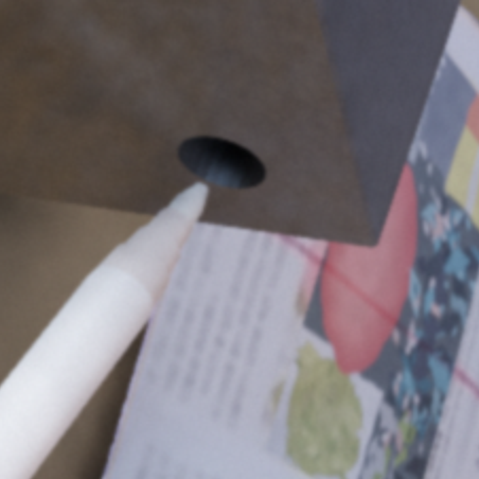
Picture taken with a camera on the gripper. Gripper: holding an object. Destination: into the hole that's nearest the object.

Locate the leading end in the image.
[203, 186]
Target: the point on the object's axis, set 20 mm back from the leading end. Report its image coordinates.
[108, 310]
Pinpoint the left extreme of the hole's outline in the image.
[178, 147]
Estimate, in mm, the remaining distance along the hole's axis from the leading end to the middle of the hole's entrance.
2 mm
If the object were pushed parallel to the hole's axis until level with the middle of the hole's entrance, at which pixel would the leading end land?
[209, 171]
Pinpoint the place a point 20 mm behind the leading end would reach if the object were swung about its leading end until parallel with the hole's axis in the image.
[141, 341]
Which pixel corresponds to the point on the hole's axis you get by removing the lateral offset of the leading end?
[215, 178]
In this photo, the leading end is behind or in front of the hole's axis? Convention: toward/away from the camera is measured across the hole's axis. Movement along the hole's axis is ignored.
Behind
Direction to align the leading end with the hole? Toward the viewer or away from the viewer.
Toward
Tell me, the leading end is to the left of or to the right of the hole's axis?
Left
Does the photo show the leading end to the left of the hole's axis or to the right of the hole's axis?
Left
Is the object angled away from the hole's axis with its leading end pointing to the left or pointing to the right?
Right
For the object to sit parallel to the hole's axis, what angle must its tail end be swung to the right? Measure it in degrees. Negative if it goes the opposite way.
12.9
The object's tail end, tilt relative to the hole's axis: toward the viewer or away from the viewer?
Toward
